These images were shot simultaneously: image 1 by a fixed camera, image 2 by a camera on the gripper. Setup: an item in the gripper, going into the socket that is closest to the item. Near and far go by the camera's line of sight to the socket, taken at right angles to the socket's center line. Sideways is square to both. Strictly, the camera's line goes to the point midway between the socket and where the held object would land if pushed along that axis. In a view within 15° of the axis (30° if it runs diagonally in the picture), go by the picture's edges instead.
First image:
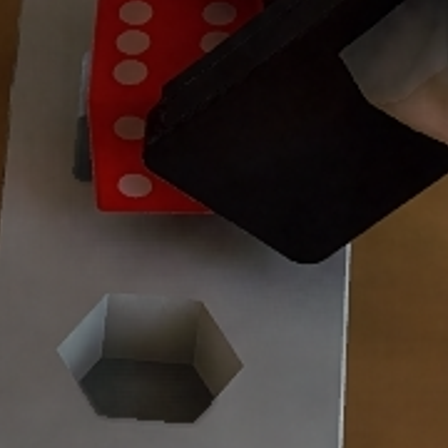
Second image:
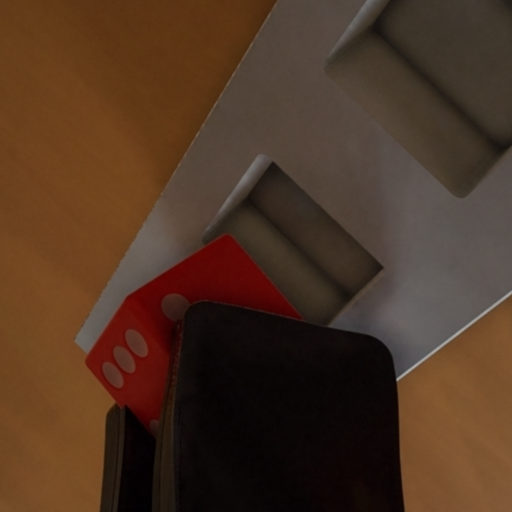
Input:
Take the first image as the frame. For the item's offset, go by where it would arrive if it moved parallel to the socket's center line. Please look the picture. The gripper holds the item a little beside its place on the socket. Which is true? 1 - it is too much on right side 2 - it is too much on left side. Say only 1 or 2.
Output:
1

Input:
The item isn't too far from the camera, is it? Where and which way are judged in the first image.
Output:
No, it isn't.

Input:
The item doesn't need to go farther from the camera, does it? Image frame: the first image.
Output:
Yes, it does.

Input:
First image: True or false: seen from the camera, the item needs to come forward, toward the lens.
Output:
False

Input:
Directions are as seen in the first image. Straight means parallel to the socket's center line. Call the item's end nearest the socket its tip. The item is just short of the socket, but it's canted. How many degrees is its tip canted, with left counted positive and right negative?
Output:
-7°

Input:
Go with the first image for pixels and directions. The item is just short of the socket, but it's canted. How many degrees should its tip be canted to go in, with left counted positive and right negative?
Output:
+7°
